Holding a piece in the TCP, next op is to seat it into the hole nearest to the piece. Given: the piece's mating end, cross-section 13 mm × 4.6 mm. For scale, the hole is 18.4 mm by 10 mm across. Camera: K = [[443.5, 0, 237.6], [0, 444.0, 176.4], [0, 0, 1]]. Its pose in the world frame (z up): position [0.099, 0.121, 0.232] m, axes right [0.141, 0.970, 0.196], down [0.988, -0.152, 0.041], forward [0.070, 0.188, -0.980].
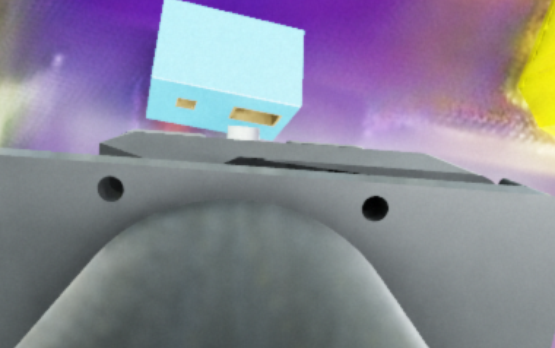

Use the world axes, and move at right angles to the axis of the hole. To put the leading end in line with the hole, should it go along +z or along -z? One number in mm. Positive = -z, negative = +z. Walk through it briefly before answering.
Move right ≈ 4.2 mm, along [0.21, 0.95, 0.21]
Move to the far side ≈ 2.3 mm, along [0.39, 0.12, -0.91]
z: 4.2 × 0.21 + 2.3 × -0.91 = -1.2 mm
Answer: +1.2

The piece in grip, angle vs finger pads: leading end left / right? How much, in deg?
Can't tell exactly from this view: probably between 25° left and 6° right. I'd look again from closer, or from another side.

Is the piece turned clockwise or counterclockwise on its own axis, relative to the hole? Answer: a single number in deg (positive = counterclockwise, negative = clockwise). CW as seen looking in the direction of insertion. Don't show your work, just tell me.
+12

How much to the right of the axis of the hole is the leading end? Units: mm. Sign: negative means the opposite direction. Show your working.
Leading end at (243, 128), hole at (254, 117)
Gap along the axis ≈ 6.9 mm
Pushed straight in, it lands at (244, 113)
Its miss has a component of 10.1 px left
Scale that way ≈ 2.42 px/mm
Offset = 10.1 / 2.42 = 4.2 mm
Answer: -4.2

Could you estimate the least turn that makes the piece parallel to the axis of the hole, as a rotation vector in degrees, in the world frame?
[-1, -4, -1]

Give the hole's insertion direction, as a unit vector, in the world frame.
[-0.89, 0.28, -0.35]

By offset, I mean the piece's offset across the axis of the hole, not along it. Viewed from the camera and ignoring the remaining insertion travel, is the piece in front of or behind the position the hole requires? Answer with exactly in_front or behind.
in_front
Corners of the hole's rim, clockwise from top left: (236, 107), (279, 115), (272, 125), (230, 118)
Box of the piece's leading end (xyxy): [227, 125, 260, 132]
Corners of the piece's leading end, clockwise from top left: (227, 125), (260, 128), (259, 132), (227, 129)
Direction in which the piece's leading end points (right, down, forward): [0.07, -0.96, 0.27]
